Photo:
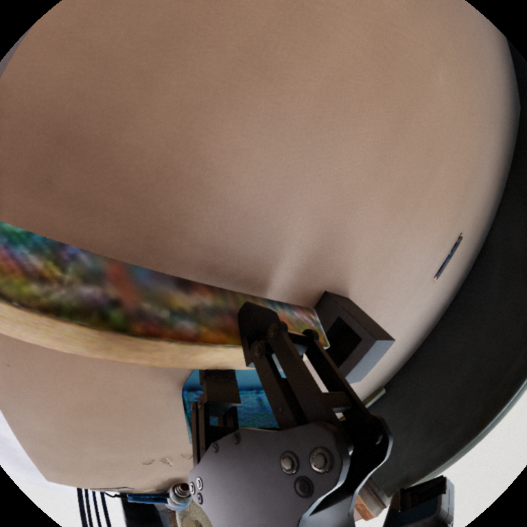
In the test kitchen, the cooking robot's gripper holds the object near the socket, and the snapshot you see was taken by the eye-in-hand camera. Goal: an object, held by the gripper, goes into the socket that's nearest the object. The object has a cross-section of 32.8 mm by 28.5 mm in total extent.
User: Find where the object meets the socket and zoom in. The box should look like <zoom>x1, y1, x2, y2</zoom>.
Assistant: <zoom>160, 230, 420, 490</zoom>
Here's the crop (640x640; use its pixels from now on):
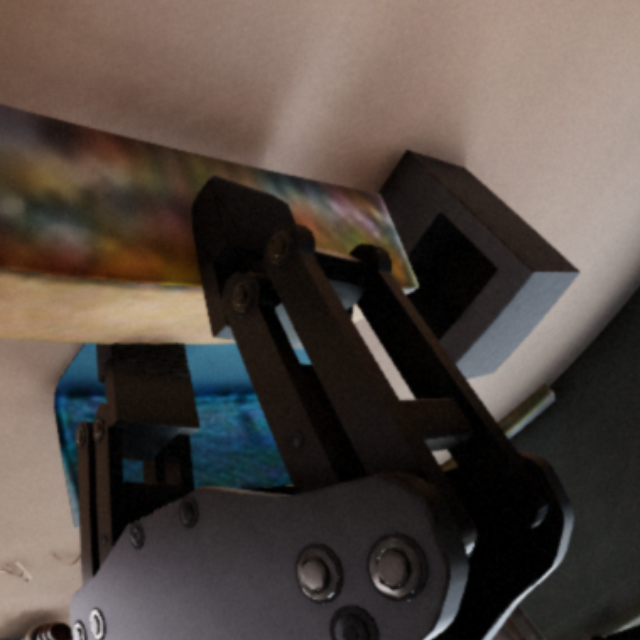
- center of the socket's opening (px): (437, 279)
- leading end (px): (353, 267)
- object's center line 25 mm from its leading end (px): (289, 264)
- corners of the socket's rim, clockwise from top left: (440, 210), (498, 269), (432, 348), (383, 287)
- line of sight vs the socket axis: 34°
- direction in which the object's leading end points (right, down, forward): [0.74, 0.26, 0.62]
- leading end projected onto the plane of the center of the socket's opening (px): (432, 272)
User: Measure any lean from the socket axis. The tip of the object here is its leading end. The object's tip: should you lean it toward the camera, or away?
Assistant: toward
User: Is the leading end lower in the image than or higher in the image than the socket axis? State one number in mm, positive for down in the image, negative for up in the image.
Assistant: -2.3
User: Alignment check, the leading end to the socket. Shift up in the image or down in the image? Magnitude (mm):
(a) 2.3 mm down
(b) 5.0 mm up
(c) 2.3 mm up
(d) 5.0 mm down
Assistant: a
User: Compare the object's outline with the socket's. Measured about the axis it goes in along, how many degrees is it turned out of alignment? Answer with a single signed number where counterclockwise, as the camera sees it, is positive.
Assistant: -21 degrees
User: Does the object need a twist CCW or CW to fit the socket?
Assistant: It needs a 21° twist CCW.
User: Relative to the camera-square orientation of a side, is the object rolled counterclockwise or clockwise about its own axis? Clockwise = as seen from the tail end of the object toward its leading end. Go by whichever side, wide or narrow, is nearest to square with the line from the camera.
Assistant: counterclockwise
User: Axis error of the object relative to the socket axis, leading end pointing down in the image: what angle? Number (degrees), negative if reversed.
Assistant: -1
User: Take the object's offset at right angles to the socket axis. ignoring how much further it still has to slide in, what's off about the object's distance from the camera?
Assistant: it's too far
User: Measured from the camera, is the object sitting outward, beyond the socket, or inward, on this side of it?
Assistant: Outward
